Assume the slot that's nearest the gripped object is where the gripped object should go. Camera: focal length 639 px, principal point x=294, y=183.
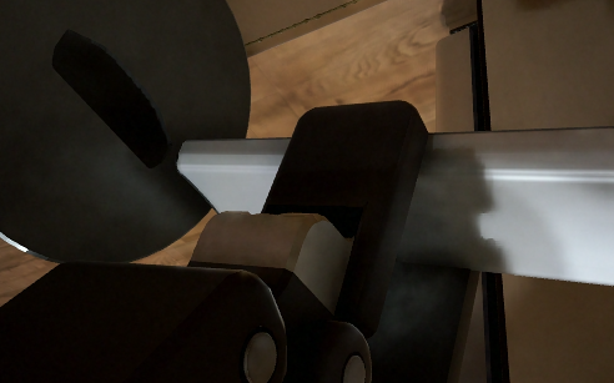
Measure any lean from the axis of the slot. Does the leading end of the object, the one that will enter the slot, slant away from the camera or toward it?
toward

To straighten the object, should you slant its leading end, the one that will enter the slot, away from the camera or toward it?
away

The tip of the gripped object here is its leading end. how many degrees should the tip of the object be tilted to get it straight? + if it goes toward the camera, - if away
-9°

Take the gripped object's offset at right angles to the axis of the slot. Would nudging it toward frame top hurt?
No

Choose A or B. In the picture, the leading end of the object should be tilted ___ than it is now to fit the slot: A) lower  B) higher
B

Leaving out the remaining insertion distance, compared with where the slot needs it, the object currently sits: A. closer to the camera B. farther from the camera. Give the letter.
B
